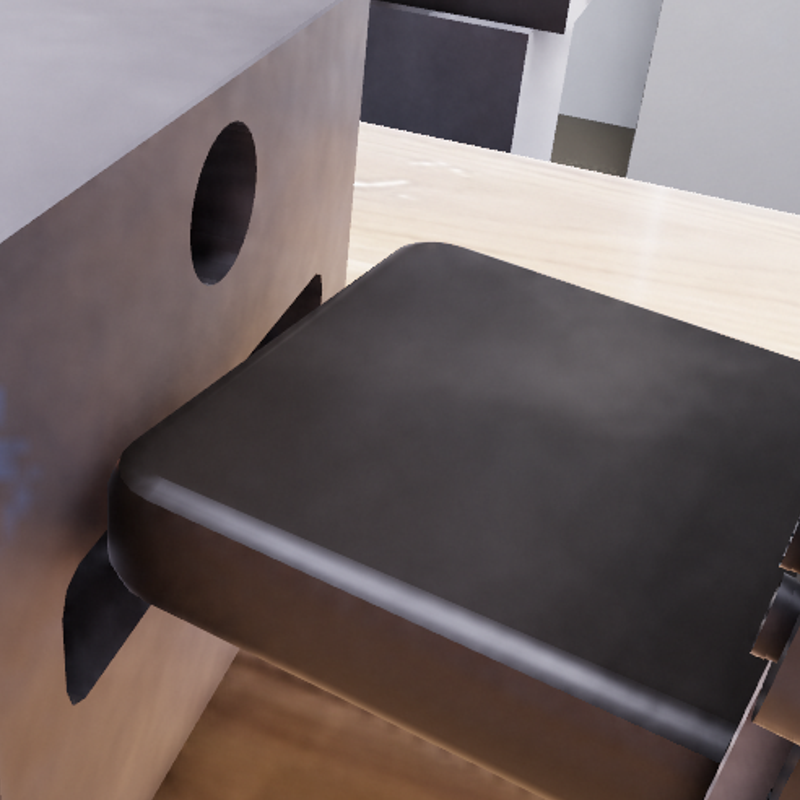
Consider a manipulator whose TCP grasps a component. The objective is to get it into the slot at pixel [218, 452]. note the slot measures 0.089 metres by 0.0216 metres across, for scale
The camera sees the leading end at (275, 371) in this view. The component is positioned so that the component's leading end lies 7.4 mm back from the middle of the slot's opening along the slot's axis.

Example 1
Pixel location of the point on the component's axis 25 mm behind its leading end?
(433, 434)

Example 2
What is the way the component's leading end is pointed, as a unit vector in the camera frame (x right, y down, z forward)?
[-0.88, -0.34, 0.34]

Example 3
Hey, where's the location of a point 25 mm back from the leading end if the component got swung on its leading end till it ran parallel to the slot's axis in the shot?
(447, 413)

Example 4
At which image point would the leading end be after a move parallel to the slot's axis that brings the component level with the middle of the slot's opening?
(226, 359)

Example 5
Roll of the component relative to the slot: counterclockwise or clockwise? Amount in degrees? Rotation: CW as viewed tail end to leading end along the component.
1 degree clockwise

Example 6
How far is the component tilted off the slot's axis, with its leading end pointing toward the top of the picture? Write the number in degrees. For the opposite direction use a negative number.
8

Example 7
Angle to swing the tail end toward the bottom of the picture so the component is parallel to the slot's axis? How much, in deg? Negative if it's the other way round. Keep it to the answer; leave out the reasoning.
-8

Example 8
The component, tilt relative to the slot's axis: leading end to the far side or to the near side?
Far side

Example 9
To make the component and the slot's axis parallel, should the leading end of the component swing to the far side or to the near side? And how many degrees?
8 degrees to the near side

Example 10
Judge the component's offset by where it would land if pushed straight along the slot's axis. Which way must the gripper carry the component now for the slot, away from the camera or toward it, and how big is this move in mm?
Away from the camera, 7.1 mm.

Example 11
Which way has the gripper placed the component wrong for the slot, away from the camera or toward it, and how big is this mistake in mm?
Toward the camera, 7.1 mm.

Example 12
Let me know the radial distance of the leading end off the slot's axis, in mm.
15.0
